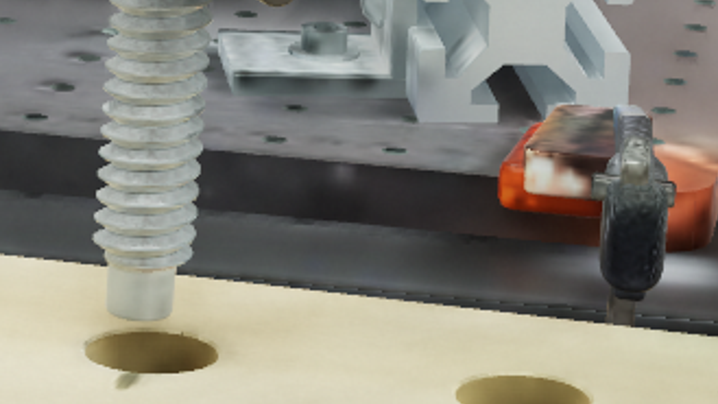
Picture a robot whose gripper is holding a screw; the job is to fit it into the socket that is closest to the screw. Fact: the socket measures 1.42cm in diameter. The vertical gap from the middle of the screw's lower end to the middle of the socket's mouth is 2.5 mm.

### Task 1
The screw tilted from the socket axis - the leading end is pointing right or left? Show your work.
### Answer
Leading end at [138, 313]
30 mm back along its center line: [158, 46]
If it were straight, that would be at [148, 46]
The difference has a component of 9.7 px right
At about 9.4 px/mm, that's 9.7 / 9.4 = 1.0 mm
Its rear end leans asin(1.0 / 30) = 2° that way, so its leading end points left
Final answer: Left

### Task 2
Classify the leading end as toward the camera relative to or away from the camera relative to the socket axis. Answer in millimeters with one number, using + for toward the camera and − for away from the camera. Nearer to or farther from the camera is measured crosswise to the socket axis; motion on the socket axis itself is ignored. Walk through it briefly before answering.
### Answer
Leading end at [138, 313], socket at [151, 351]
Gap along the axis ≈ 2.5 mm
Pushed straight in, it lands at [137, 334]
Its miss has a component of 16.1 px away from the camera
Scale that way ≈ 3.07 px/mm
Offset = 16.1 / 3.07 = 5.2 mm
Final answer: -5.2
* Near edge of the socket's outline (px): [151, 373]
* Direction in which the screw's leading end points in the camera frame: [-0.09, 0.95, 0.29]
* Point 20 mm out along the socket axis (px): [158, 173]
